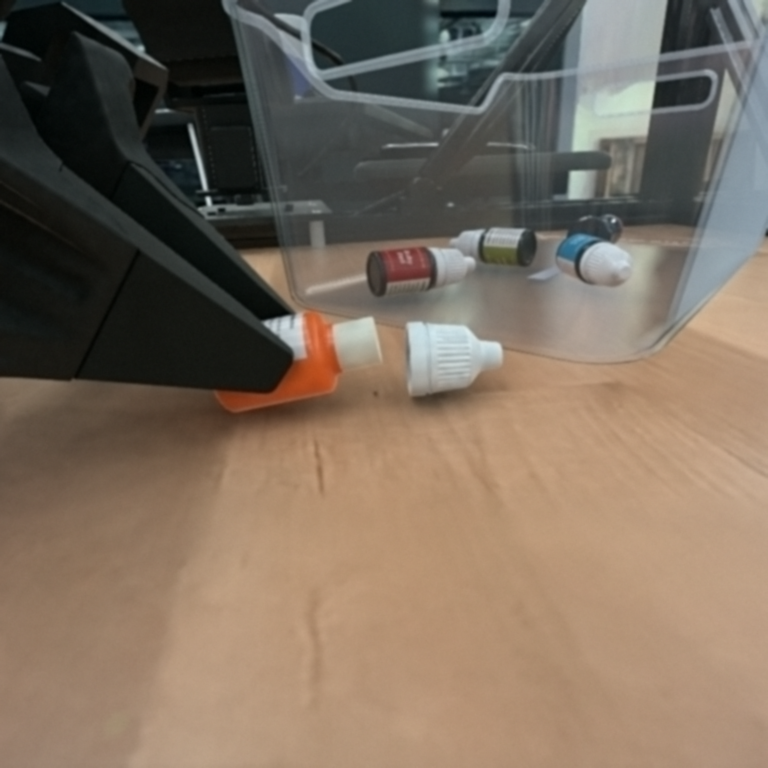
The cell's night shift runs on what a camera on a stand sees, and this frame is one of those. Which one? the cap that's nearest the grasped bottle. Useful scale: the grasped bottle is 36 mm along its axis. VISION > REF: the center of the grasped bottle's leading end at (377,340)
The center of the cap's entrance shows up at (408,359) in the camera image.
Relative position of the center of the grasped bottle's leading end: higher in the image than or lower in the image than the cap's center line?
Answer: higher
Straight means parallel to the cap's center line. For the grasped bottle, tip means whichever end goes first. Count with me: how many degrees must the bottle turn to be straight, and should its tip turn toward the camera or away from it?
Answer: 4 degrees, away from the camera.
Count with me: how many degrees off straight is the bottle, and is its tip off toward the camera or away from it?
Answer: 4 degrees, toward the camera.
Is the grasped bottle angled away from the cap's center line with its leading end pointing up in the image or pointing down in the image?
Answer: up
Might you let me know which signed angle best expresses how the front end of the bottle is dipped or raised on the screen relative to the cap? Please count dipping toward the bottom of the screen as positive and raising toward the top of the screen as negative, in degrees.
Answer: -9°
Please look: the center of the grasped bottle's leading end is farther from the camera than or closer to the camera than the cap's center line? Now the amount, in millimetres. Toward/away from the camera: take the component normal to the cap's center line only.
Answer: Unclear from this view: somewhere between 13.0 mm closer and 1.0 mm farther. A closer look or another angle would help.
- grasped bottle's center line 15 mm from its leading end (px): (312,353)
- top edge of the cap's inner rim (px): (406,328)
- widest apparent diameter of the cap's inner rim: 62 px
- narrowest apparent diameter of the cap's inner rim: 4 px
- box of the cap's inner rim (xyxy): [405, 328, 410, 390]
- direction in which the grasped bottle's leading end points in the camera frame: [0.98, -0.20, -0.06]
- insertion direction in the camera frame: [1.00, -0.05, 0.02]
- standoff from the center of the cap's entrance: 7.1 mm
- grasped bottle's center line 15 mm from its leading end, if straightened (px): (310,343)
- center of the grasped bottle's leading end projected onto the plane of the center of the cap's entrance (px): (408,338)
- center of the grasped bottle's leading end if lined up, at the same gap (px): (377,360)
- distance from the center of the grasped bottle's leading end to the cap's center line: 6.4 mm
